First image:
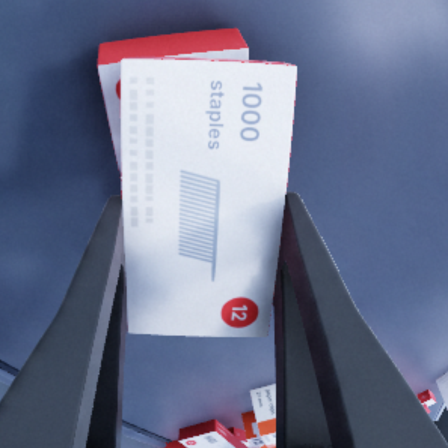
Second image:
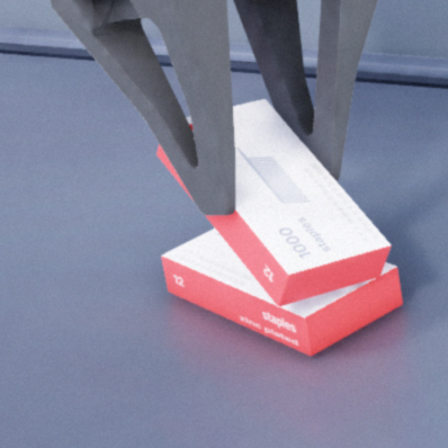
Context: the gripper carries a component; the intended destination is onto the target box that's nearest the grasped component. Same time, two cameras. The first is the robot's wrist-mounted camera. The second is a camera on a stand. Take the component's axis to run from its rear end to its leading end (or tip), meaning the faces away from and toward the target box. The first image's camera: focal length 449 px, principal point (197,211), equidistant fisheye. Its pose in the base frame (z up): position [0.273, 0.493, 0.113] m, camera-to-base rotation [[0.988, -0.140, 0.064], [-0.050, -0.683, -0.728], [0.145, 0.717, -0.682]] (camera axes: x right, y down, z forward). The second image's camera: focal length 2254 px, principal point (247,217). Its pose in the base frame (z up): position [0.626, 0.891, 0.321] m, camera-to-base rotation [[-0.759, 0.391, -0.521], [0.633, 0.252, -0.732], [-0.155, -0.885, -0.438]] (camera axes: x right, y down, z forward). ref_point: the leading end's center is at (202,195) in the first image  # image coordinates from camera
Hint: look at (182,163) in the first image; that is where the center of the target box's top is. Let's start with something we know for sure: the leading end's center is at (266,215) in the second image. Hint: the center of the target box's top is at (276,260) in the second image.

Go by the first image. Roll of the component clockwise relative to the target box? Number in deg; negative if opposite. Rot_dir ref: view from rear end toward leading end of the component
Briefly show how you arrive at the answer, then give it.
Across its leading end, its midline runs from (129,193) to (275,198)
Matched to the target box, that would run from (130,200) to (275,190)
So it's rolled about 6° clockwise
Answer: 6

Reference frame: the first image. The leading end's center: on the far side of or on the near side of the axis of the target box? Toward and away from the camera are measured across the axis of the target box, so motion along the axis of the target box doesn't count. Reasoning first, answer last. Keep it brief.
The first image: leading end at (202,195), target box at (182,163)
The second image: leading end at (266,215), target box at (276,260)
Let g be the gap along the axis, d the offset away from the first image's camera, and s the offset to the right in the first image
s ≈ 3.4 mm
In the first image it looks 8.9 mm out along the axis: 0.65 g + 0.76 d - 0.02 s = 8.9
In the second image it looks 13.2 mm out along the axis: 0.89 g + 0.34 d - 0.3 s = 13.2
Solving: g = 17.0 mm, d = -2.8 mm
Answer: Near side

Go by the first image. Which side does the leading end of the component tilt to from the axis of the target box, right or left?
Right

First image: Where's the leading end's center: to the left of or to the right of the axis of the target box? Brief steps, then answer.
Leading end at (202,195), target box at (182,163)
Gap along the axis ≈ 17.2 mm
Pushed straight on, it lands at (193,152)
Its miss has a component of 12.1 px right
Scale that way ≈ 3.62 px/mm
Offset = 12.1 / 3.62 = 3.3 mm
Answer: Right

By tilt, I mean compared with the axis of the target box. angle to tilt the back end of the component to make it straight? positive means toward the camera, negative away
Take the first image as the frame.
-26°

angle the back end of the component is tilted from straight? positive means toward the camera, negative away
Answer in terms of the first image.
+26°
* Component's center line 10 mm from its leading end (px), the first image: (203,210)
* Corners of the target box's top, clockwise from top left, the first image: (95,64), (250,46), (243,232), (134,247)
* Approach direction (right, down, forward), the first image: [-0.15, -0.72, 0.68]
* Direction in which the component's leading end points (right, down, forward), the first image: [0.00, -0.37, 0.93]
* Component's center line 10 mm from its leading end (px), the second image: (274,189)
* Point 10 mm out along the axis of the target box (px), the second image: (271,230)
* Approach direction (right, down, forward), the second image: [0.16, 0.89, 0.44]
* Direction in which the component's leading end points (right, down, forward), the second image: [-0.22, 0.73, 0.65]
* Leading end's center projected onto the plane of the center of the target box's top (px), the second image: (275,267)
